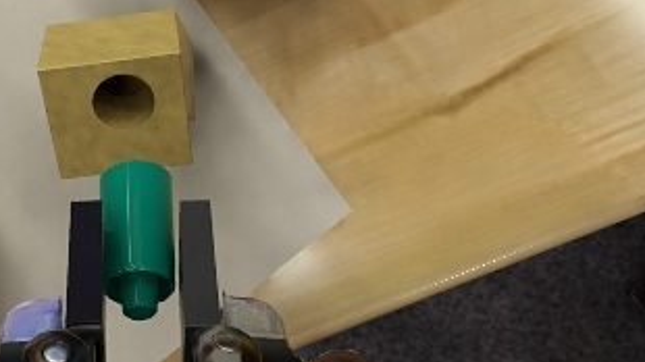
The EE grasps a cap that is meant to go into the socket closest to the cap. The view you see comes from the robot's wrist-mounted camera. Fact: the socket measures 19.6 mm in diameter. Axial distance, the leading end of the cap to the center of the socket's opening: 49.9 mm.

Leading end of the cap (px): [136, 183]
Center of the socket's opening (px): [123, 102]
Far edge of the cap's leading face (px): [136, 206]
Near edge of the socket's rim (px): [123, 74]
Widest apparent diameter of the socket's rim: 63 px
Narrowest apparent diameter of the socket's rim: 54 px
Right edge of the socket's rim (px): [155, 101]
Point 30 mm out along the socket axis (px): [123, 154]
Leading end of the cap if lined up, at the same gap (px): [123, 197]
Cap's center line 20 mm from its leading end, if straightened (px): [137, 234]
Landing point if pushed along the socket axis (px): [133, 90]

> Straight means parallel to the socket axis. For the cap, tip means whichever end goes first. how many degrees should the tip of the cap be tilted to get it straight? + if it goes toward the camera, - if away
-17°

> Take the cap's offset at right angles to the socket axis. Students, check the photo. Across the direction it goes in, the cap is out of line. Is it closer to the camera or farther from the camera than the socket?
Closer
